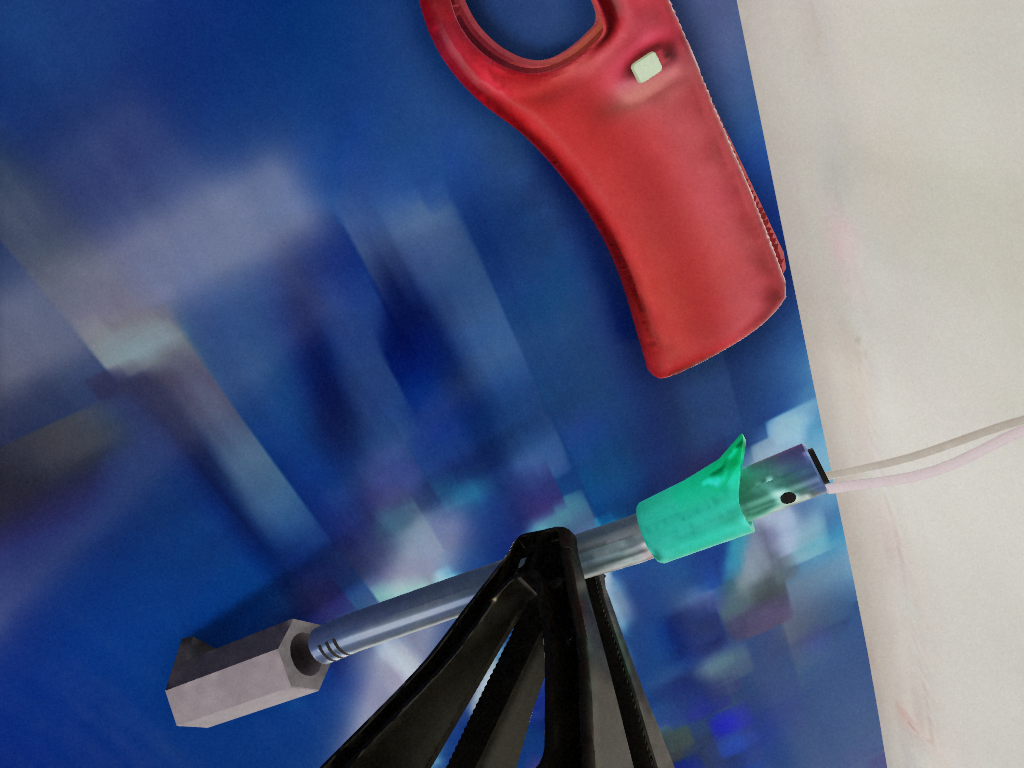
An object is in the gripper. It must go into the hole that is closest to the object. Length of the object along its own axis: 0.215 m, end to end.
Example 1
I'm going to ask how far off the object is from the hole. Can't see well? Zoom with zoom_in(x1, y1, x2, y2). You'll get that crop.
zoom_in(240, 540, 440, 740)
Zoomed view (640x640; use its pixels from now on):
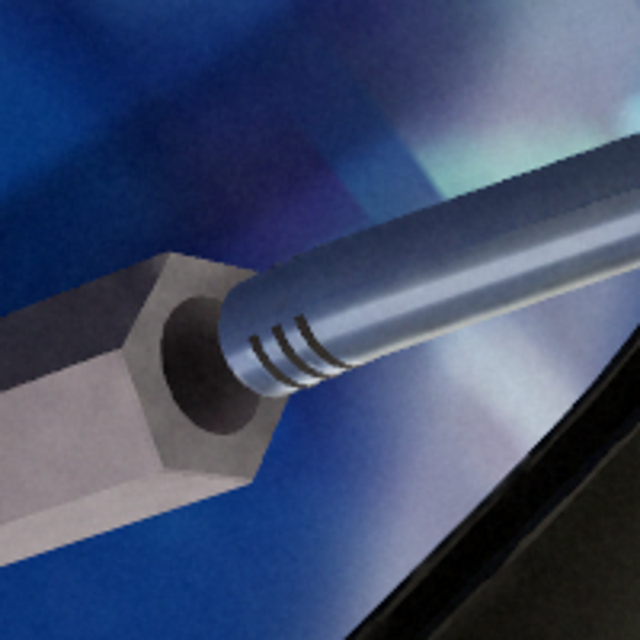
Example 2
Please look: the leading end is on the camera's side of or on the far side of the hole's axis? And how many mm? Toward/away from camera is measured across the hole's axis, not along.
4.5 mm to the camera's side
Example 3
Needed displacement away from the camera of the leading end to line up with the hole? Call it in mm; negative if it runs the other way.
4.5
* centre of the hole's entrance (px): (212, 365)
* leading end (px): (253, 341)
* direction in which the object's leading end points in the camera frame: [-0.85, 0.41, 0.35]
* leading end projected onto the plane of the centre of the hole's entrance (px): (172, 371)
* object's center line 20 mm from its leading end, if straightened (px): (439, 274)
